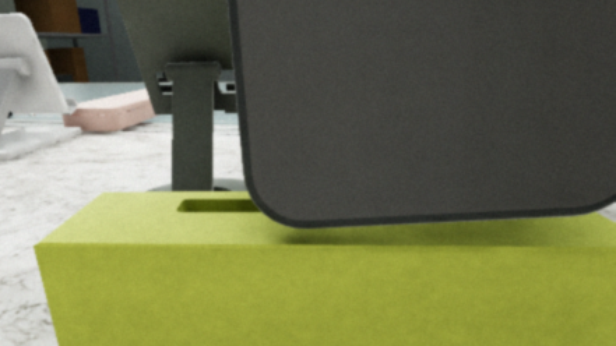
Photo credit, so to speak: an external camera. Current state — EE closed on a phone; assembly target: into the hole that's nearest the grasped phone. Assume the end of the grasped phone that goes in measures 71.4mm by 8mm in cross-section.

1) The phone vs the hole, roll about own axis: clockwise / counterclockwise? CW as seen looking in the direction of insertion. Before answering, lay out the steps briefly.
Across its lower end, its midline runs from [280, 227] to [594, 212]
Matched to the hole, that would run from [279, 229] to [588, 210]
So it's rolled about 3° clockwise
So: clockwise

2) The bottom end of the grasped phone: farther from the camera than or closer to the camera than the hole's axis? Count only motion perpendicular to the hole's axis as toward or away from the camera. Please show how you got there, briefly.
Lower end at [428, 220], hole at [322, 205]
Gap along the axis ≈ 4.5 mm
Pushed straight in, it lands at [425, 240]
Its miss has a component of 26.4 px closer to the camera
Scale that way ≈ 1.79 px/mm
Offset = 26.4 / 1.79 = 14.7 mm
So: closer

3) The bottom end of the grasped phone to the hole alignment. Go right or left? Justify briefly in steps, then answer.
Lower end at [428, 220], hole at [322, 205]
Gap along the axis ≈ 4.5 mm
Pushed straight in, it lands at [425, 240]
Its miss has a component of 104.9 px right
Scale that way ≈ 4.62 px/mm
Offset = 104.9 / 4.62 = 22.7 mm
So: left

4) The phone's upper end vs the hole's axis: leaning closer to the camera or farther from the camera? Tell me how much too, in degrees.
9 degrees farther

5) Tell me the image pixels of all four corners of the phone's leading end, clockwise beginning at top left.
[281, 222], [580, 208], [609, 217], [278, 232]

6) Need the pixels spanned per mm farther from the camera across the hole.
1.6

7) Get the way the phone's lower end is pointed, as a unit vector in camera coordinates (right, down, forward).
[0.08, 0.98, 0.17]

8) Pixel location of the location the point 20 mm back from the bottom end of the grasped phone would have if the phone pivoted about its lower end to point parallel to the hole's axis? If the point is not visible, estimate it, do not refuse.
[441, 118]

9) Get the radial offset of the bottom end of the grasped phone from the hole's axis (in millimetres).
27.0
